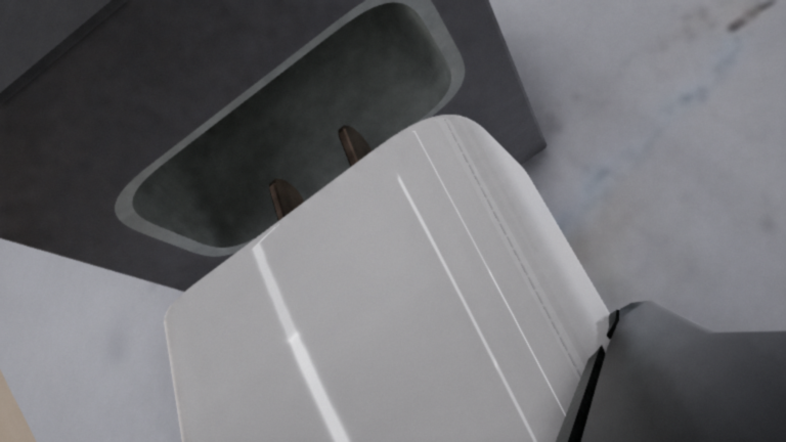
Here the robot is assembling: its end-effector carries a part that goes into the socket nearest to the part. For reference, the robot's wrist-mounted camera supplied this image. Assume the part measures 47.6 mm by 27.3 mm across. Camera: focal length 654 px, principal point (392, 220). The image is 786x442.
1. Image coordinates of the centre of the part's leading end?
(315, 156)

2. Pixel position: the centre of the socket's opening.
(302, 141)

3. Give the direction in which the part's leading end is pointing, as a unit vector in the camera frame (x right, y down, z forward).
[-0.32, -0.78, 0.54]

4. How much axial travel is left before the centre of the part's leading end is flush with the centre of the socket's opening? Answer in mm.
6.2 mm

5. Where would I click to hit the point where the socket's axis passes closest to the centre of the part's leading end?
(319, 171)

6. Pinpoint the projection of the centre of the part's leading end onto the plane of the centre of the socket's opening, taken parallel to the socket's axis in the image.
(298, 126)

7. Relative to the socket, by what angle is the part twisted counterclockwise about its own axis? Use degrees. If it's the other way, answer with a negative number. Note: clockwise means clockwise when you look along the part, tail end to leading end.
8

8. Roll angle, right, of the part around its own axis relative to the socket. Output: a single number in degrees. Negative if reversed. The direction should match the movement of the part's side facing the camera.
-8

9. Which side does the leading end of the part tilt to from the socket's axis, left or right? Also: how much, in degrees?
right, 7 degrees

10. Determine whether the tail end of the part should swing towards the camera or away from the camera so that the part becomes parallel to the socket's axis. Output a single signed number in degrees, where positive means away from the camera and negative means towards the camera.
7

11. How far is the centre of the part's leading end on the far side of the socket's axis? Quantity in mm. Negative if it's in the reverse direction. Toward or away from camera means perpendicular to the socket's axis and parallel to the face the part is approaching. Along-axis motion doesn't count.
-3.9

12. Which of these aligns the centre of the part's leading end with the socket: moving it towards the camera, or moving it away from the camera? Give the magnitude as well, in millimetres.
away, 3.9 mm

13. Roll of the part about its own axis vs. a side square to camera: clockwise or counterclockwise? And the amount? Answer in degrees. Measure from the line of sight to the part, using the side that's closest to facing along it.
counterclockwise, 27 degrees
